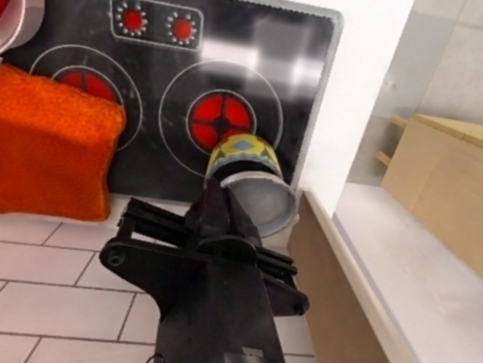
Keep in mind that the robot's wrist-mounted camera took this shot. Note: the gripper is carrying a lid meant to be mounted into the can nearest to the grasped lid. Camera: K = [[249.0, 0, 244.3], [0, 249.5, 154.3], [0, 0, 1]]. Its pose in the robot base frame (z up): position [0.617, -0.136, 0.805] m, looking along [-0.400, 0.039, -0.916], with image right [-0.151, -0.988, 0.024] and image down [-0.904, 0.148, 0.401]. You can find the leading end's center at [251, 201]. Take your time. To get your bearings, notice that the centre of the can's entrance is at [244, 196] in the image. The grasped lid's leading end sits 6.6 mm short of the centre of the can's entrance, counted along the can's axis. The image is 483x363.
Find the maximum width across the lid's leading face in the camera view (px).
80 px

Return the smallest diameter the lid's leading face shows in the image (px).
55 px

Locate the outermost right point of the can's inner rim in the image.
[283, 193]

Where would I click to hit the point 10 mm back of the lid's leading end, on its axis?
[252, 212]

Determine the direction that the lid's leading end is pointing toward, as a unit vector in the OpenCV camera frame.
[-0.05, -0.59, 0.80]

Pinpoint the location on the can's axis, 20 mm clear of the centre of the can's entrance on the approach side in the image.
[245, 212]

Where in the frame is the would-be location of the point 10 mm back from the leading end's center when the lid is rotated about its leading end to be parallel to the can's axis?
[251, 209]

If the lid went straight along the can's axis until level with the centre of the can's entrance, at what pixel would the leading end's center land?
[250, 196]

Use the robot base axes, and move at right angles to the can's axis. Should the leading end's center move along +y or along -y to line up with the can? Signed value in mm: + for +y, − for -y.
4.6

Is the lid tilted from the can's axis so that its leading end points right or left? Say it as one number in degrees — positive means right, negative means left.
-1

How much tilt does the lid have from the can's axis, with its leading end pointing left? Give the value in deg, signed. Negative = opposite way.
1

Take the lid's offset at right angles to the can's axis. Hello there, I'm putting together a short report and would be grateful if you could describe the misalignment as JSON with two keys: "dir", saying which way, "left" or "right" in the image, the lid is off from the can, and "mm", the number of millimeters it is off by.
{"dir": "right", "mm": 4.6}

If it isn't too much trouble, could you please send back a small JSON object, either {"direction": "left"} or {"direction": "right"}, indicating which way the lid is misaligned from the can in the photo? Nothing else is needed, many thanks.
{"direction": "right"}

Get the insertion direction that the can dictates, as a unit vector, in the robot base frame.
[0.00, 0.00, -1.00]

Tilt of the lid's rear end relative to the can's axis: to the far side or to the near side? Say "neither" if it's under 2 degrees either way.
Far side

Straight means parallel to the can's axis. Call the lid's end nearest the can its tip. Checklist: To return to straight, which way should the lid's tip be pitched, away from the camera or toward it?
The tip should be pitched 13° away from the camera.

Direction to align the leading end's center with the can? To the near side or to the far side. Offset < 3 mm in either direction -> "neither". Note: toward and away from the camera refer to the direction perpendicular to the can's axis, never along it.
neither

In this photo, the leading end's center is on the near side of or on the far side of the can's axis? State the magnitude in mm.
Far side, 0.6 mm

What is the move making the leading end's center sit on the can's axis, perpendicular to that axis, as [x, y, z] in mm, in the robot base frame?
[1.1, 4.6, 0.0]

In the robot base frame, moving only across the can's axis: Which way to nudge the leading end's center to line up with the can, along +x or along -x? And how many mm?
+x, 1.1 mm
